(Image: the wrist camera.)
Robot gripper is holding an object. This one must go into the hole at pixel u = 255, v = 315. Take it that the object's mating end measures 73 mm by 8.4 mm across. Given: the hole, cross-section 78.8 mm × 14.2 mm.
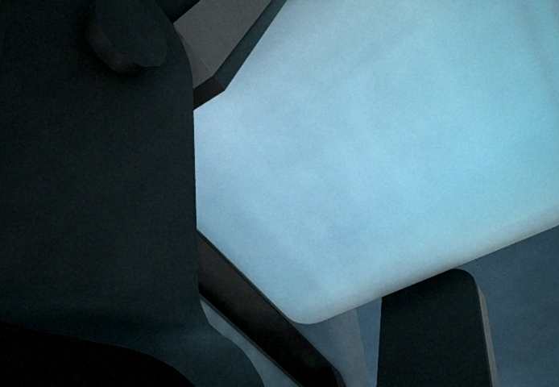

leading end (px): (218, 245)
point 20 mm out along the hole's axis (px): (327, 283)

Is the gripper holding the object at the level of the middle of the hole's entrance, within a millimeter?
yes
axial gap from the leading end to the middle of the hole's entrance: 0.3 mm
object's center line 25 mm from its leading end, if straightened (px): (305, 197)
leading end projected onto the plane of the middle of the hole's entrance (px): (217, 246)

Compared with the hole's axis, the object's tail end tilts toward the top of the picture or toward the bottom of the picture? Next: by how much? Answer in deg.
0 degrees

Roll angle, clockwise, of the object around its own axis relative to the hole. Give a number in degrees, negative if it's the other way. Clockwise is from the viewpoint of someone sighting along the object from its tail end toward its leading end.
-1

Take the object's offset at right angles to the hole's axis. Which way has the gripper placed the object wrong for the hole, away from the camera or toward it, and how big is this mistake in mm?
Toward the camera, 2.1 mm.

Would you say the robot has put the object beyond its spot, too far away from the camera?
No
